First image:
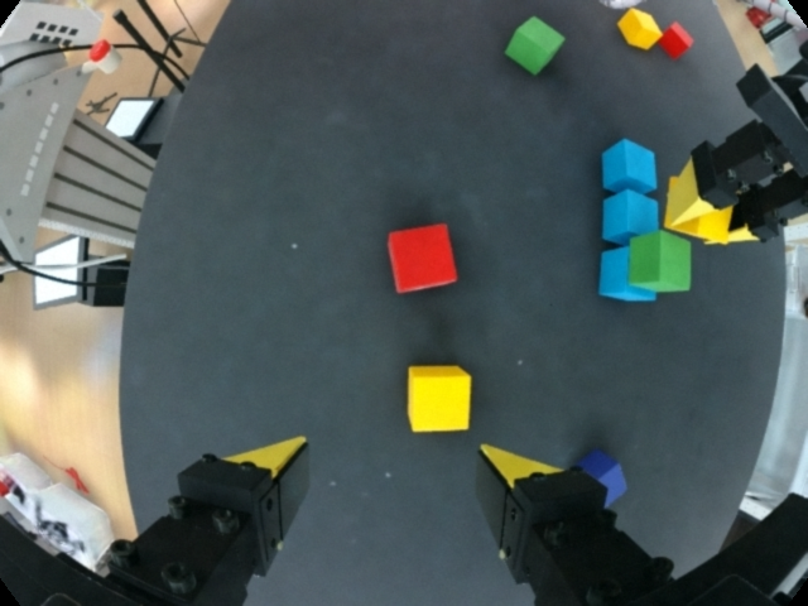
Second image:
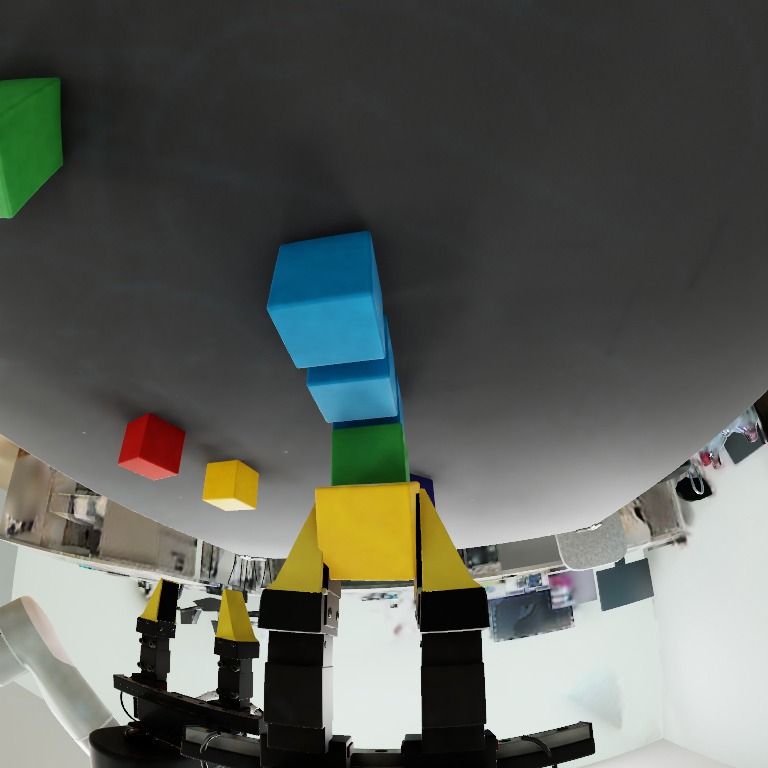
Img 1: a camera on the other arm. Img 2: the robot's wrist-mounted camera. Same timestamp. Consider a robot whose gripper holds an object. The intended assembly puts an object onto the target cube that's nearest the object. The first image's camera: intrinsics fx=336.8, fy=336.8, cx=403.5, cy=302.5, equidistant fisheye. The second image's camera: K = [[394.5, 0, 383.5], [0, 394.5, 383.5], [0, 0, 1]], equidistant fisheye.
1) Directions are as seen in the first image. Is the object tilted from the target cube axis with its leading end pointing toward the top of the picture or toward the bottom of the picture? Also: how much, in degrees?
16° up
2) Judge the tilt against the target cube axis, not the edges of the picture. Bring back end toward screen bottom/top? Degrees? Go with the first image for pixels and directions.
Toward screen top, 16°
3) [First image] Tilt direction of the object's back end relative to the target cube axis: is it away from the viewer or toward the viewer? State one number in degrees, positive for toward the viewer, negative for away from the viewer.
11
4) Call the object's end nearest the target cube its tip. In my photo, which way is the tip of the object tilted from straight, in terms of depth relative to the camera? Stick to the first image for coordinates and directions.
Away from the camera
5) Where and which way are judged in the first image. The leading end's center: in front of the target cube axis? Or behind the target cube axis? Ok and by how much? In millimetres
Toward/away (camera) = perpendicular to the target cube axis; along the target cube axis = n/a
4 mm behind
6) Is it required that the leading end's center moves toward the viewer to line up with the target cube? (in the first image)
yes
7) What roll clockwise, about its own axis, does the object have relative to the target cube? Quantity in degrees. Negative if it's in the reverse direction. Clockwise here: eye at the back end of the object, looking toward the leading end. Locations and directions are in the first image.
-5
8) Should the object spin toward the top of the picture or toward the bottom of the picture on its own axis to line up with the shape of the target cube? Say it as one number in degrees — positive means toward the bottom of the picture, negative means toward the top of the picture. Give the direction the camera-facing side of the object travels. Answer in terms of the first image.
-5
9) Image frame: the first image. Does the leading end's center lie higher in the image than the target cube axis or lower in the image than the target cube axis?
lower
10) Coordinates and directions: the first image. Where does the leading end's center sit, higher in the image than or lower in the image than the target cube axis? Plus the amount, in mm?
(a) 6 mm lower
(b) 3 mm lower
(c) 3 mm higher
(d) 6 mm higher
b
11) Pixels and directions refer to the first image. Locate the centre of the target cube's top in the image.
x=644, y=215
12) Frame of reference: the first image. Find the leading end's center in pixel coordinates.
x=683, y=207
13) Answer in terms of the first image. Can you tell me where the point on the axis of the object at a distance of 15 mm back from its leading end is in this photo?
x=699, y=209
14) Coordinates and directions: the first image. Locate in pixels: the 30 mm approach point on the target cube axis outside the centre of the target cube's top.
x=675, y=204
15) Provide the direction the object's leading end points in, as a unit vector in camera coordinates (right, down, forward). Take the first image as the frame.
[0.02, -0.32, 0.95]
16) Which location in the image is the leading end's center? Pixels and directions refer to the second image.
x=371, y=484
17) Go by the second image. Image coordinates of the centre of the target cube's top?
x=355, y=402
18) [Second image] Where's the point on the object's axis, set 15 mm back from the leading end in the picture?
x=373, y=528
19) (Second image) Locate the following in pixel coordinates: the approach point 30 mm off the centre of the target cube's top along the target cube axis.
x=356, y=477
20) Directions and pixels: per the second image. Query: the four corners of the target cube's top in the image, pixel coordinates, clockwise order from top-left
x=305, y=385, x=390, y=375, x=398, y=417, x=326, y=423
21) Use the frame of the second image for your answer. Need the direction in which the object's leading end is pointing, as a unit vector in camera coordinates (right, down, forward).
[-0.06, -0.97, 0.23]
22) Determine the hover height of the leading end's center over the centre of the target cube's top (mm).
33
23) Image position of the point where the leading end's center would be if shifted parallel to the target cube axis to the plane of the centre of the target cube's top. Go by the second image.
x=368, y=401
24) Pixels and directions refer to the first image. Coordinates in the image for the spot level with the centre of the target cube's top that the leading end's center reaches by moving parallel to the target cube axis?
x=649, y=218
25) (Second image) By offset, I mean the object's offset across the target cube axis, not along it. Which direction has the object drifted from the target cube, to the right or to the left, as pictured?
It has drifted to the right.
